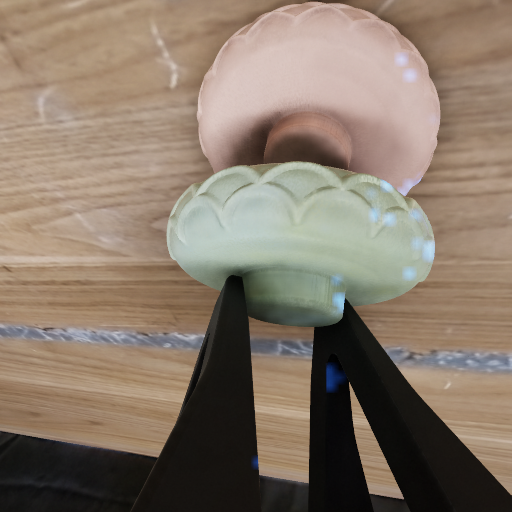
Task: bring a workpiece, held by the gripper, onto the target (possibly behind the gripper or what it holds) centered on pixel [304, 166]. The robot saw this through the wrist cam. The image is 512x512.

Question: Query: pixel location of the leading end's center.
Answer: (298, 221)
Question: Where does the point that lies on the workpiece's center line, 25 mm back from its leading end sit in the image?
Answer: (290, 311)
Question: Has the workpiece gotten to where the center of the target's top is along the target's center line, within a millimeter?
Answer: No
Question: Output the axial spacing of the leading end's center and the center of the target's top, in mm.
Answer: 22 mm
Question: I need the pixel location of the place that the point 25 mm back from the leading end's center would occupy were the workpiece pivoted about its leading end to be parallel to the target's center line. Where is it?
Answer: (282, 293)
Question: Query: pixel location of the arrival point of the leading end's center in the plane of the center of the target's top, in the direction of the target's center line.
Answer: (308, 173)
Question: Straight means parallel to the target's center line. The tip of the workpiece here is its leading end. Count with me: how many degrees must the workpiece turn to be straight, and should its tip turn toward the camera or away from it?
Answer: 22 degrees, away from the camera.
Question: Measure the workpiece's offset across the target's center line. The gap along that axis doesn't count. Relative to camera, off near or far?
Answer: Far
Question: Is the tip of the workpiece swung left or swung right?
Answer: It's swung left.
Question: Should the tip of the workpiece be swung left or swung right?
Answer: It should be swung right.
